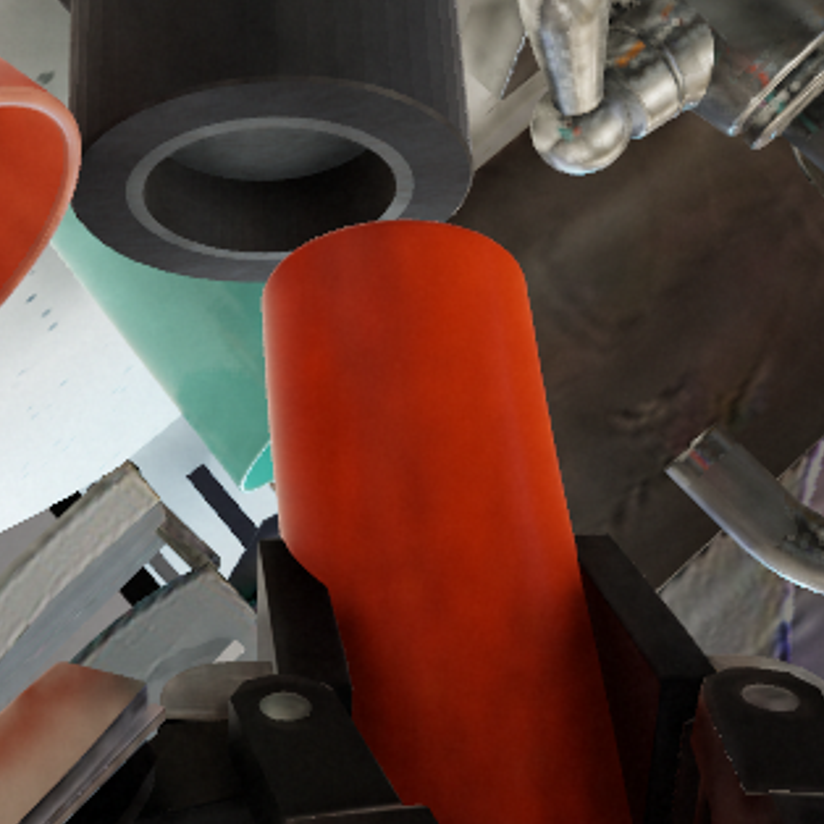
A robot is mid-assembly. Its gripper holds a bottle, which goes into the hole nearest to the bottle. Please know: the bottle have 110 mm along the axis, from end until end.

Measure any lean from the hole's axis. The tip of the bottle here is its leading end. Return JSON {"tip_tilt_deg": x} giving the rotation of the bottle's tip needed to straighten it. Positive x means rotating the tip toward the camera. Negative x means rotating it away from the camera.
{"tip_tilt_deg": 8}
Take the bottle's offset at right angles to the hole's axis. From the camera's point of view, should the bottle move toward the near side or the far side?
Toward the far side.
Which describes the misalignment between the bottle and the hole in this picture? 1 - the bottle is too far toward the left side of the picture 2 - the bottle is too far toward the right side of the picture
2
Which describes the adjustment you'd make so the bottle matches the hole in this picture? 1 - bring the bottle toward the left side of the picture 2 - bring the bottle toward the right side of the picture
1
